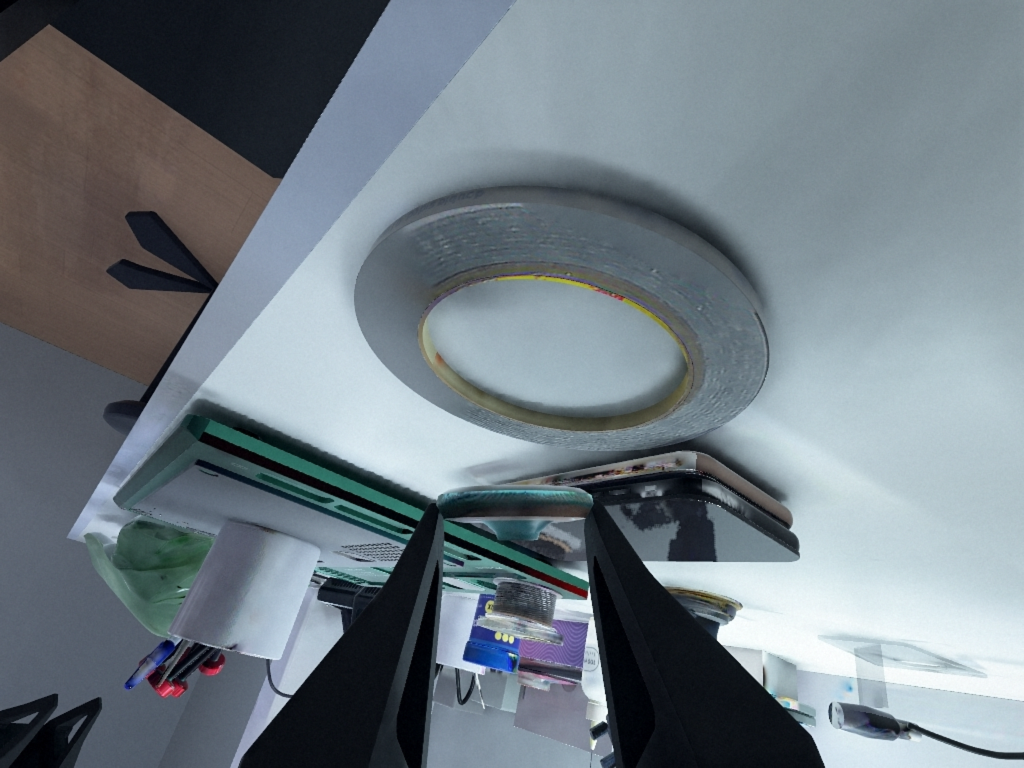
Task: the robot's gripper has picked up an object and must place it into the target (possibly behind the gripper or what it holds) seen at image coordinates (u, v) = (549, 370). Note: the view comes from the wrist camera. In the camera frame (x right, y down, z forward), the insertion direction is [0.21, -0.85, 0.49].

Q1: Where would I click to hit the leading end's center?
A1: [514, 489]

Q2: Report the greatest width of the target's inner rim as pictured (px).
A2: 270

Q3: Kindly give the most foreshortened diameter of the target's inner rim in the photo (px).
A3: 145

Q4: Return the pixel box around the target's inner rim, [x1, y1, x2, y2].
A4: [422, 279, 687, 431]

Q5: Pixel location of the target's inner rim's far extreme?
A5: [536, 425]

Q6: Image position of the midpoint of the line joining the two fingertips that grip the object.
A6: [514, 514]

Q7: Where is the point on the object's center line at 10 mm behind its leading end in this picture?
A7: [514, 525]

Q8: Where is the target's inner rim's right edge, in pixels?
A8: [681, 398]

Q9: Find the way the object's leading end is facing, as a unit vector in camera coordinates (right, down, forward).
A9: [-0.01, -0.96, 0.28]

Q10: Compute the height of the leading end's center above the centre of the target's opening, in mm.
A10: 35.2

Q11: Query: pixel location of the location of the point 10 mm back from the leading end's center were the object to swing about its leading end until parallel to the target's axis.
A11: [506, 523]

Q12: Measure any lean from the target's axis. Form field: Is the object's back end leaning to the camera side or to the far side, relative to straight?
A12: The back end leans 13° to the far side.

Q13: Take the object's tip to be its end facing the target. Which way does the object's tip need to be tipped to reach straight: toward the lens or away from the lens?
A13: Away from the lens, by 13°.

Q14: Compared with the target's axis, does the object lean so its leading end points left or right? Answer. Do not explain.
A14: Left

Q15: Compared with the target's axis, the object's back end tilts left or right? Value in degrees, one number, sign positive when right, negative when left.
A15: 13

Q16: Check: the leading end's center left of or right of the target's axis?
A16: Left

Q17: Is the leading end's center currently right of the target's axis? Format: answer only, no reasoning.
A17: No

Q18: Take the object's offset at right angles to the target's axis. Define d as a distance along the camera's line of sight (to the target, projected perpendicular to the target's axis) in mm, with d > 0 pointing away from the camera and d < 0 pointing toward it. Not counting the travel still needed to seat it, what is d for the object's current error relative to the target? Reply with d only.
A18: 9.6
